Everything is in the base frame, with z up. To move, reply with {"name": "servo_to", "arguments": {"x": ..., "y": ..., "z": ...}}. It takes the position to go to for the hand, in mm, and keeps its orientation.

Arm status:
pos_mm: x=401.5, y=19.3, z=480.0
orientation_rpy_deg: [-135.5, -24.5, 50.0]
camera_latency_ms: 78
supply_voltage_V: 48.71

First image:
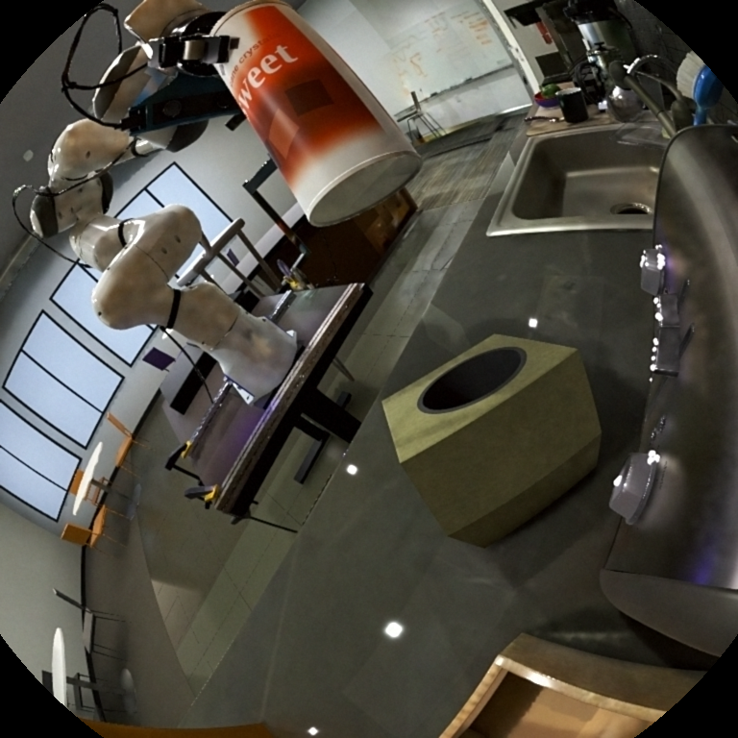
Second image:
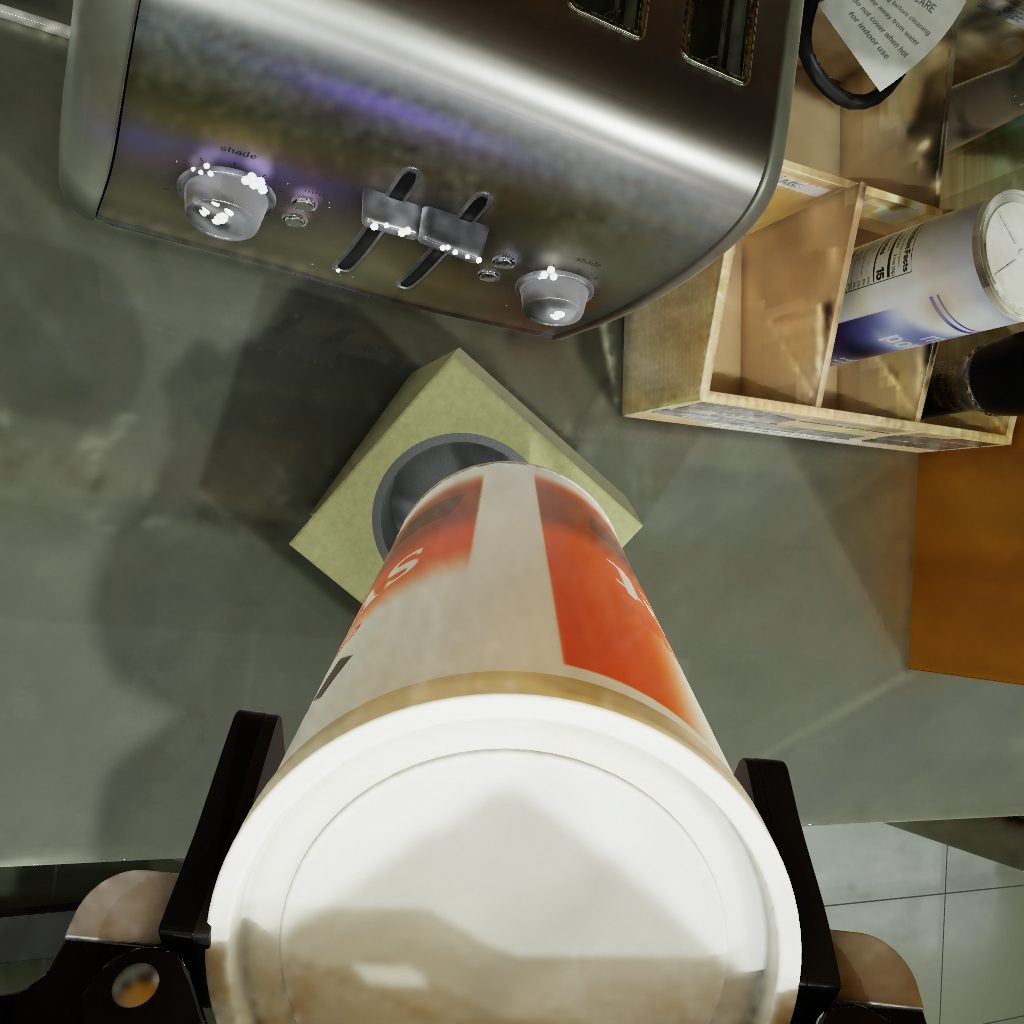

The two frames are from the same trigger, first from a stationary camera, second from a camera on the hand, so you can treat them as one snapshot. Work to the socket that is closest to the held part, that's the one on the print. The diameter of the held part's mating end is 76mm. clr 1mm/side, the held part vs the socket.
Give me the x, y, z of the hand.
x=401.5, y=19.3, z=480.0
